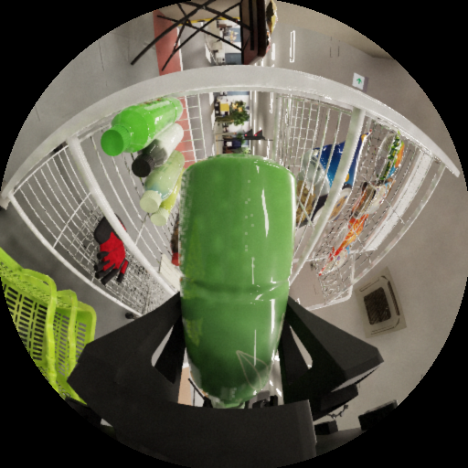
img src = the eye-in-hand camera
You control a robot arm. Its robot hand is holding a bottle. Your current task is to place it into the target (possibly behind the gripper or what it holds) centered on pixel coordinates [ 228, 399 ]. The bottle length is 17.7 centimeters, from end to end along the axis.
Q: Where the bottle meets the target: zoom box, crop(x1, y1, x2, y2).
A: crop(150, 320, 290, 460)
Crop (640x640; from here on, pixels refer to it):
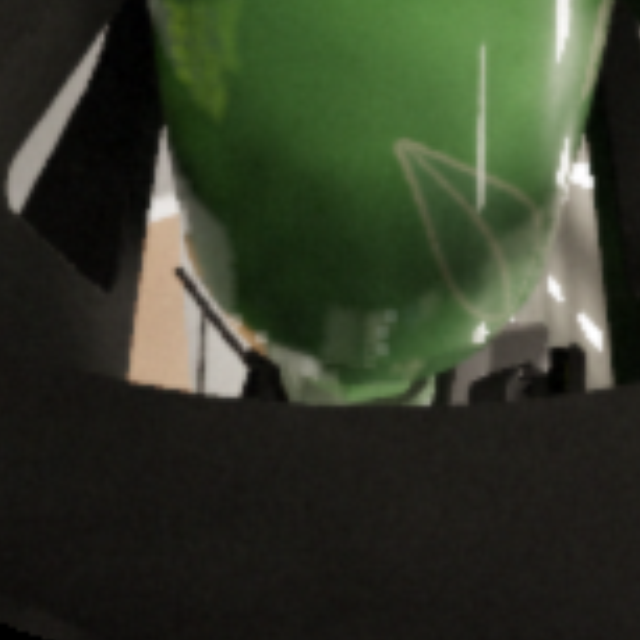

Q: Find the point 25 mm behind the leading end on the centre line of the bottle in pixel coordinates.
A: (364, 289)

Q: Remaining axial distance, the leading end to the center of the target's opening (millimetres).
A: 5.8 mm

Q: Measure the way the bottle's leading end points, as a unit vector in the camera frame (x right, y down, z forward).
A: [-0.04, 1.00, 0.07]

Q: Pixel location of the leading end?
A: (361, 350)

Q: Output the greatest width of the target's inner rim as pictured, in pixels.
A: 142

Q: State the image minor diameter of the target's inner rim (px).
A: 95

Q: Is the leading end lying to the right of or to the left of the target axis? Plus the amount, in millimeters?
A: 0.3 mm right

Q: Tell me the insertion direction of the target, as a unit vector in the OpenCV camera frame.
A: [0.05, 0.99, -0.09]

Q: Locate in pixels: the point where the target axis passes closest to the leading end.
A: (359, 350)

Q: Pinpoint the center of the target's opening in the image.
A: (361, 365)

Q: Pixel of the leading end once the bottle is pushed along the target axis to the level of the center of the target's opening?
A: (363, 365)

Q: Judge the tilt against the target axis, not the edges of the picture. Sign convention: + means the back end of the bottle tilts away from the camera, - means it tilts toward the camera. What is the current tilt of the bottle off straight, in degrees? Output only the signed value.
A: -10

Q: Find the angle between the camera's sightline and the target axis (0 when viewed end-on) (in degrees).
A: 37

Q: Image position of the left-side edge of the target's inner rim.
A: (289, 369)

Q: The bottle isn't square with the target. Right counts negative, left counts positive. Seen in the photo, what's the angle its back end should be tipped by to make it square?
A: 4°

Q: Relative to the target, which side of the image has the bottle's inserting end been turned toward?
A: Left
